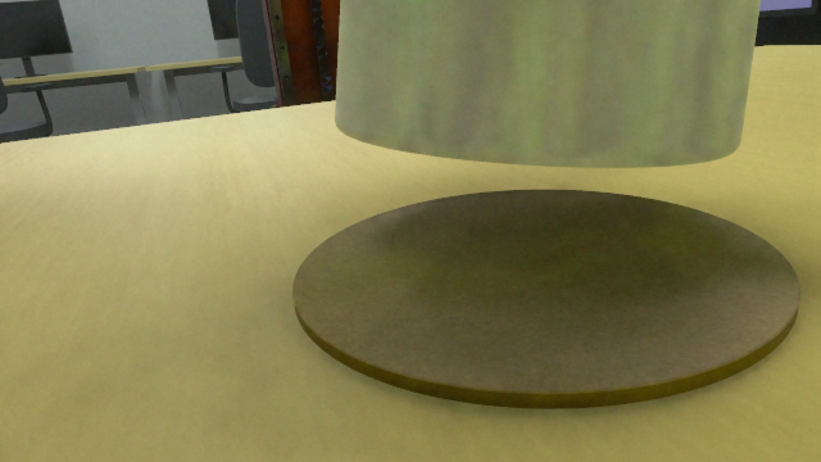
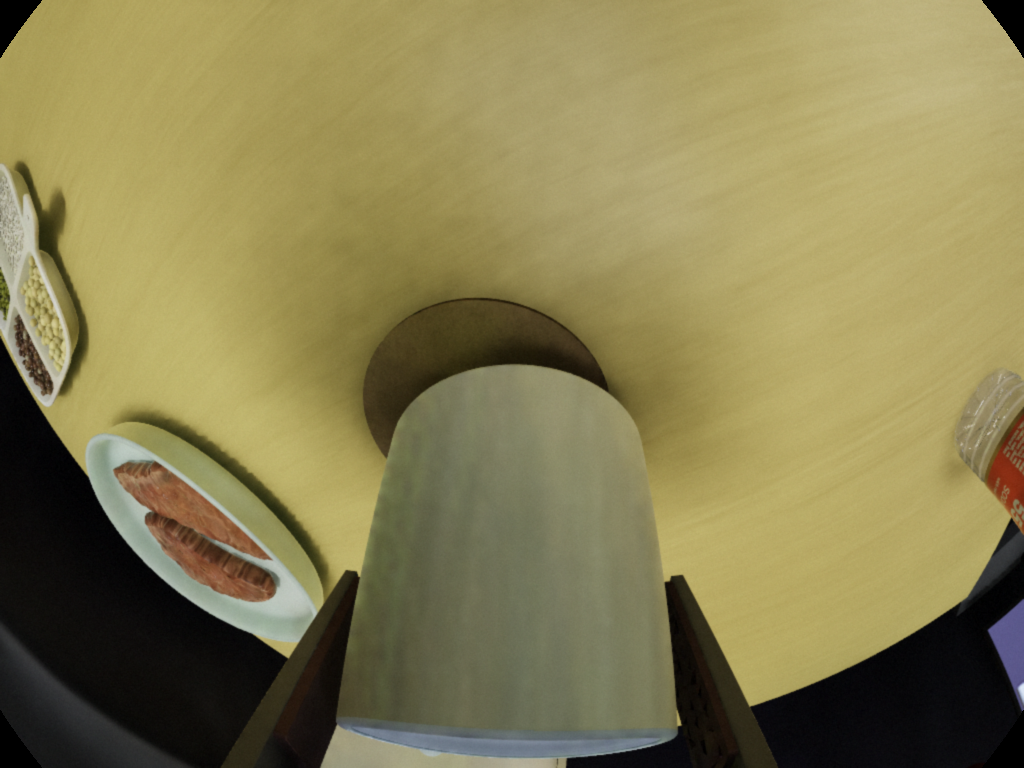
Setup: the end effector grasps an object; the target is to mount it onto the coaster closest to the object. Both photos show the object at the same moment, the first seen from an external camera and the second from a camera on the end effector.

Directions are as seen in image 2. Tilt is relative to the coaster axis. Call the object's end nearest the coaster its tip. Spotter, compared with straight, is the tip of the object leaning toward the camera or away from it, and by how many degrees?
Toward the camera, 5.7°
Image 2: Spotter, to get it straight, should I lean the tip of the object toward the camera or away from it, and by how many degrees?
Away from the camera, 5.7°
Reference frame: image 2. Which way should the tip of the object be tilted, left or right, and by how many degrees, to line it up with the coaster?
Right, 4.1 degrees
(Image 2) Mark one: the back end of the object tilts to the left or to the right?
right
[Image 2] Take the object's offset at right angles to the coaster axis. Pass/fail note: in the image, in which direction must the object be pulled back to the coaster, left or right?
Left
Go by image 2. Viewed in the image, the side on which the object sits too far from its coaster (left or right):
Right
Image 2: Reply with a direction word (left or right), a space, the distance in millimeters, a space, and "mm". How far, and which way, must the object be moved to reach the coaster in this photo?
left 15.0 mm
